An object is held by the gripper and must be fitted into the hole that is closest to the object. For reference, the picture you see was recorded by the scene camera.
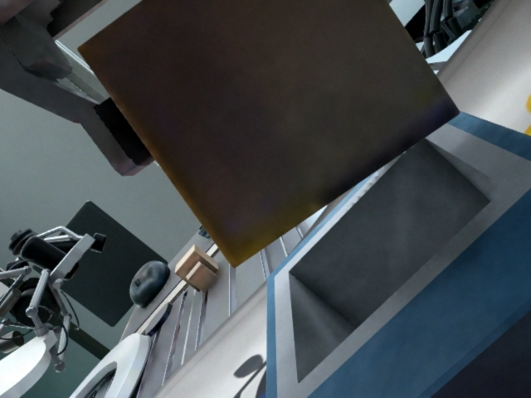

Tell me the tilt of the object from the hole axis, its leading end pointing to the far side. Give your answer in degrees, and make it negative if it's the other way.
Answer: -8

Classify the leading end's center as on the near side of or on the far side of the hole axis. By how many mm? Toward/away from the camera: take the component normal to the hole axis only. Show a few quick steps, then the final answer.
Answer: Leading end at x=330, y=183, hole at x=369, y=239
Gap along the axis ≈ 15.7 mm
Pushed straight in, it lands at x=372, y=220
Its miss has a component of 10.9 px to the far side
Scale that way ≈ 1.37 px/mm
Offset = 10.9 / 1.37 = 8.0 mm
So: 8.0 mm to the far side

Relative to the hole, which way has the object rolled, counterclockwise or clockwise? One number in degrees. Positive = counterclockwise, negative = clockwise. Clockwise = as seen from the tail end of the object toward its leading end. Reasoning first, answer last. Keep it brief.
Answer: Across its leading end, its midline runs from x=241, y=245 to x=422, y=120
Matched to the hole, that would run from x=242, y=242 to x=426, y=120
So it's rolled about 7° counterclockwise
So: 7

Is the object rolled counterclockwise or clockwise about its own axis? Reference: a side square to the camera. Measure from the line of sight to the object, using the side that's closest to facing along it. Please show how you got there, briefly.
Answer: Across its leading end, its midline runs from x=241, y=245 to x=422, y=120
Square to the camera, that would run from x=241, y=244 to x=424, y=120
So it's rolled about 3° counterclockwise
So: Counterclockwise

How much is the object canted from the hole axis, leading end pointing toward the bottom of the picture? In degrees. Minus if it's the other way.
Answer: 14

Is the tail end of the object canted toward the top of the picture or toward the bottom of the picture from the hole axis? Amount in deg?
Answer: 14° up
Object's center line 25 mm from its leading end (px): x=277, y=106
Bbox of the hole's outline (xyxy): [288, 135, 506, 384]
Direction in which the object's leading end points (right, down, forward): [0.57, 0.82, 0.07]
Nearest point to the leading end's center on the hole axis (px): x=325, y=201
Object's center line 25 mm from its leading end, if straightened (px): x=260, y=121
